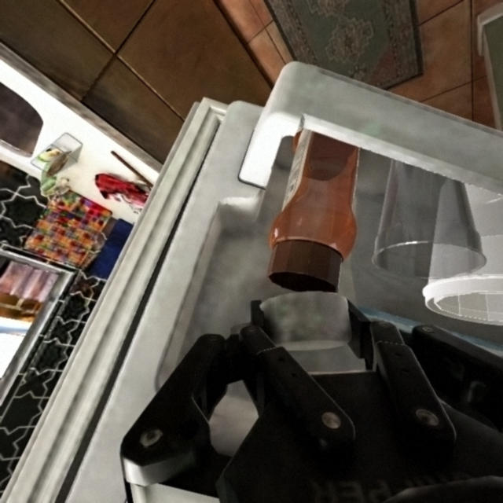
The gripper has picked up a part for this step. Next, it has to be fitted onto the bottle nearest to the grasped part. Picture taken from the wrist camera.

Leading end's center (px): (301, 305)
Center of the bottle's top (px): (300, 284)
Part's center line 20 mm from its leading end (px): (306, 338)
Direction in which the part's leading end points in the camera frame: [-0.02, -0.87, 0.49]
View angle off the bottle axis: 75°
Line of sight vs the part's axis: 74°
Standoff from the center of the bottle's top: 14 mm
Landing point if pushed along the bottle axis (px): (305, 284)
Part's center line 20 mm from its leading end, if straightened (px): (296, 337)

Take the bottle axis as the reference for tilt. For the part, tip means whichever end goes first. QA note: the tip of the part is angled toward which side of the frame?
Left

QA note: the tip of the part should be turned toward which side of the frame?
Right

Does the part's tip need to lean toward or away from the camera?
It needs to lean toward the camera.

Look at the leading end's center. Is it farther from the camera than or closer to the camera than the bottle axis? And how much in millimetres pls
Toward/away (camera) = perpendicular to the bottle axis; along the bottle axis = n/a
Hard to tell from this view: probably between 8 mm closer and 3 mm farther. I'd look again from closer, or from another side.

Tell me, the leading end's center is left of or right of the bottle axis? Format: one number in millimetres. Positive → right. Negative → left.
3

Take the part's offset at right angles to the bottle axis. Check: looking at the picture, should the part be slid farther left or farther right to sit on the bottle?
Farther left
